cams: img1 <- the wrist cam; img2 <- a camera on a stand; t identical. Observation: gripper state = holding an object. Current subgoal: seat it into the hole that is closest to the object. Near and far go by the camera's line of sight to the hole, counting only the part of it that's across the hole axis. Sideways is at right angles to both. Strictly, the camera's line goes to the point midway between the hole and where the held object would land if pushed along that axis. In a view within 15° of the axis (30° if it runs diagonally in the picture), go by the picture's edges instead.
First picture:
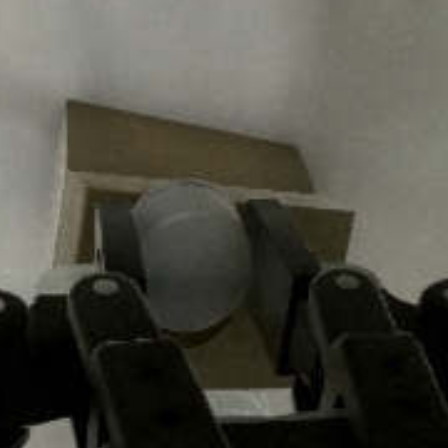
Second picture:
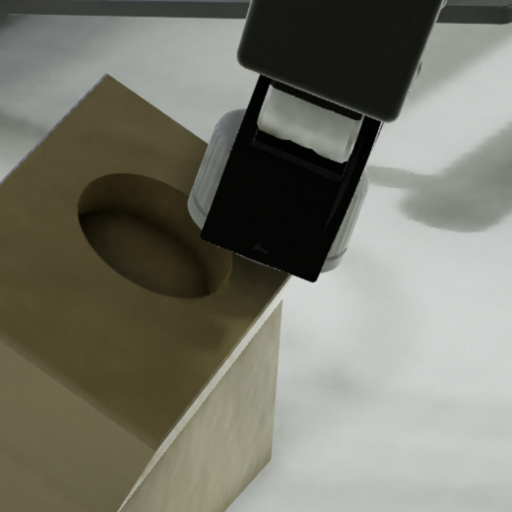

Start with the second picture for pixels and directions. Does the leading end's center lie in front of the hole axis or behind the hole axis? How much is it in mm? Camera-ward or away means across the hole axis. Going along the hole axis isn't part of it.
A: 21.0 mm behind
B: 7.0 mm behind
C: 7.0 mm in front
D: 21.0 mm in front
B

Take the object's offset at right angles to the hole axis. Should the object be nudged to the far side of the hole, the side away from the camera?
No

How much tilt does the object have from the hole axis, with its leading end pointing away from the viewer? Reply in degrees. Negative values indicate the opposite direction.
-12

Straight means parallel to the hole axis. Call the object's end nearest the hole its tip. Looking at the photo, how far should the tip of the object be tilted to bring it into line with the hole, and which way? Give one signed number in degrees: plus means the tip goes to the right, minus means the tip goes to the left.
-10°

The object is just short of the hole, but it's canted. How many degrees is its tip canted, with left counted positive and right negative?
-10°
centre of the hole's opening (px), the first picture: (190,292)
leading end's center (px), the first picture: (182,239)
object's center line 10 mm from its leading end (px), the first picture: (188,259)
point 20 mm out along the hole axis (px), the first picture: (223,321)
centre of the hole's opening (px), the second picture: (155,234)
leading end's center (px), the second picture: (265,228)
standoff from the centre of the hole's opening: 8.6 mm
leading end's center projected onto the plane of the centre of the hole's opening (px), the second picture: (245,259)
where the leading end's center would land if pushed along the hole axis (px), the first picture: (169,229)
